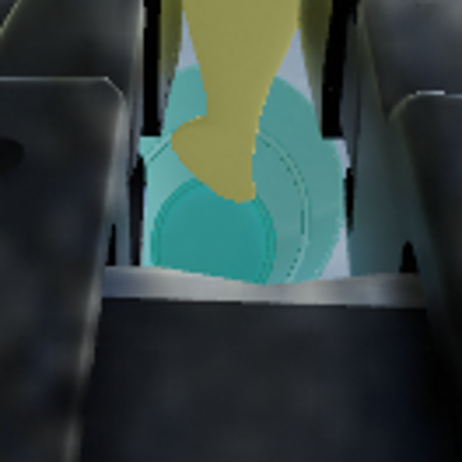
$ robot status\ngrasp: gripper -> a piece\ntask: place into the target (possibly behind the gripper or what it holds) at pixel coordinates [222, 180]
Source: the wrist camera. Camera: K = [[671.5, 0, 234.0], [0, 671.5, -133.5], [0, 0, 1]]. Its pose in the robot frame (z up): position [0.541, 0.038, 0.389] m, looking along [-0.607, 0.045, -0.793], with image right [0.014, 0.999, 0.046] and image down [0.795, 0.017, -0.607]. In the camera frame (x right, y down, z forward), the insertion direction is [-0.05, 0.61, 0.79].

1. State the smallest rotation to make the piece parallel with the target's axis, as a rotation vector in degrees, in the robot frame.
[-1, 0, 0]
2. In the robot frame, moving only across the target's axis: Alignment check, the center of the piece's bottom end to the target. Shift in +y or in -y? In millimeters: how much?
-y, 4.8 mm
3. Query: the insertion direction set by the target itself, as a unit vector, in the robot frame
[0.00, 0.00, -1.00]
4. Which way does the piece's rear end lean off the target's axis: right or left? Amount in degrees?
Left, 1°
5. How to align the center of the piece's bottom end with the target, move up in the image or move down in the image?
Up
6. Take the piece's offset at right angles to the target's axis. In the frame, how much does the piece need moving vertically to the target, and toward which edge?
7.5 mm, toward the top edge
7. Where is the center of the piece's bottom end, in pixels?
[237, 200]
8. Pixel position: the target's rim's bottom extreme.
[220, 324]
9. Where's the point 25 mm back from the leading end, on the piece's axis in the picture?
[239, 182]
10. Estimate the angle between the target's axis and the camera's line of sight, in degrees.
13°
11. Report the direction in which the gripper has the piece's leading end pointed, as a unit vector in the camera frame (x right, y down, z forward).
[-0.03, 0.61, 0.79]
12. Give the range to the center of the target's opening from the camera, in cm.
25.9 cm
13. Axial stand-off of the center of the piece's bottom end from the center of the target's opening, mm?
Hard to tell when looking along the axis: probably 0 to 23 mm. A side view would help.
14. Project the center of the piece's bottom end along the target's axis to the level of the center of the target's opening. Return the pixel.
[236, 204]
